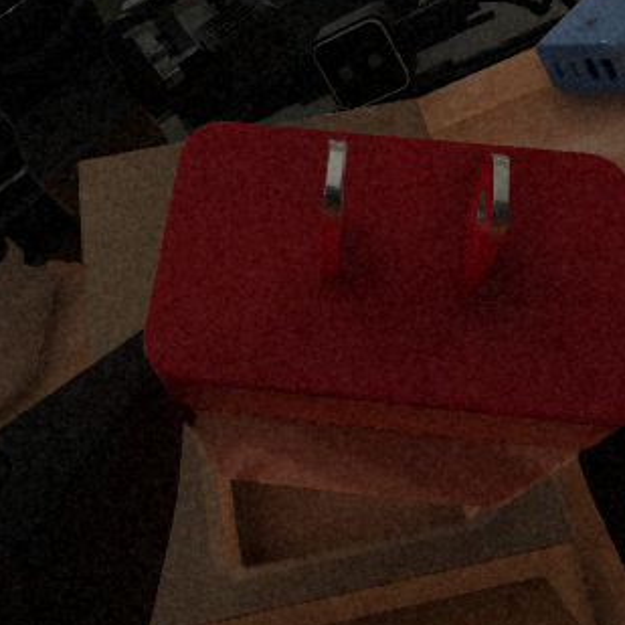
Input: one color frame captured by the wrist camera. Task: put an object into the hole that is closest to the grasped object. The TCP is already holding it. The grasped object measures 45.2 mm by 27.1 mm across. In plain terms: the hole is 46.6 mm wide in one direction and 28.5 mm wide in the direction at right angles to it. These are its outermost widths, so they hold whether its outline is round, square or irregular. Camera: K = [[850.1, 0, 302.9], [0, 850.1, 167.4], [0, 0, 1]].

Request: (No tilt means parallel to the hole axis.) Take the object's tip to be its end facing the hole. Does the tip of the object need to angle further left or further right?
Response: Further right
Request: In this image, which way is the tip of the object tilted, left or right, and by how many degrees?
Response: Left, 2.9 degrees
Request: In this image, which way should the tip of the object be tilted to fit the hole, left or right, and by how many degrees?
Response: Right, 2.9 degrees
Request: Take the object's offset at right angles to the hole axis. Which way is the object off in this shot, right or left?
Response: It's off to the right.
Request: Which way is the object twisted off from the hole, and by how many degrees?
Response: Clockwise, 17.3°
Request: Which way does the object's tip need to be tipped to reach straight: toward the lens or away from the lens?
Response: Toward the lens, by 6.5°.
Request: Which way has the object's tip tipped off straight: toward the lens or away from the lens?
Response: Away from the lens, by 6.5°.
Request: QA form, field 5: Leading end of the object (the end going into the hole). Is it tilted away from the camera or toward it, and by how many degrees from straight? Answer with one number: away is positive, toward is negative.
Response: 6.5°
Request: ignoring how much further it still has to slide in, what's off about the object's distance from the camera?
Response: it's too close
